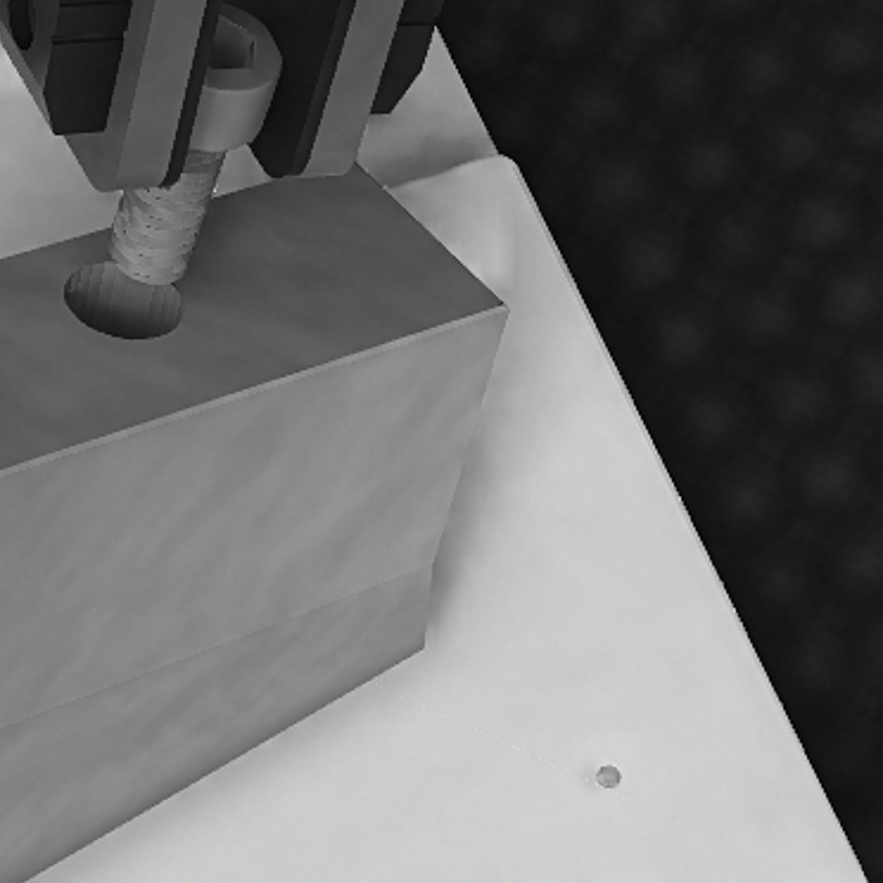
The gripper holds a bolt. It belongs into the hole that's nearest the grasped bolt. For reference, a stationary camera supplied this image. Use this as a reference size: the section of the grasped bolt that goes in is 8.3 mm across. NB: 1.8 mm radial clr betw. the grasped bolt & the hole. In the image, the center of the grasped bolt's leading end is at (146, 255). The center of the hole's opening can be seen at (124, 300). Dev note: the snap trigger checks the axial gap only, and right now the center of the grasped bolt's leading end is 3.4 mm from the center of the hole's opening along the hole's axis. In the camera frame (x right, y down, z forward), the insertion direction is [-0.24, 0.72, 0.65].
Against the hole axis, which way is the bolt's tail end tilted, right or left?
Right

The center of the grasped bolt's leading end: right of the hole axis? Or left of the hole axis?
Right

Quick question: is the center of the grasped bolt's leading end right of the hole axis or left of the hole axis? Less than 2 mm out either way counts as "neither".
neither

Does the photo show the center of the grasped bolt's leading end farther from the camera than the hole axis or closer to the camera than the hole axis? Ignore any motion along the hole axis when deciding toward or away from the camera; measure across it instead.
Farther

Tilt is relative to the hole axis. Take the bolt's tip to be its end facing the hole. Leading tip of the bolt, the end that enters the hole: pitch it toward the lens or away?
Toward the lens

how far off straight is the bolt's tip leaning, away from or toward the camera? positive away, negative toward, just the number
+6°

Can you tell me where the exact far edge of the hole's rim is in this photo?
(132, 264)

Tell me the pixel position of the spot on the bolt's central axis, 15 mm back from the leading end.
(182, 145)

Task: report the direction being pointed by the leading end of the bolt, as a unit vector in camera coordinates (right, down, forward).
[-0.31, 0.63, 0.71]

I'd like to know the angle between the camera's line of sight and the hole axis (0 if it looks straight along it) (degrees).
52

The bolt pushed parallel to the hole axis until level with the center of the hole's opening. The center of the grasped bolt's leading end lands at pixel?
(140, 281)

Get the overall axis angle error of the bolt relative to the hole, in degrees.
7
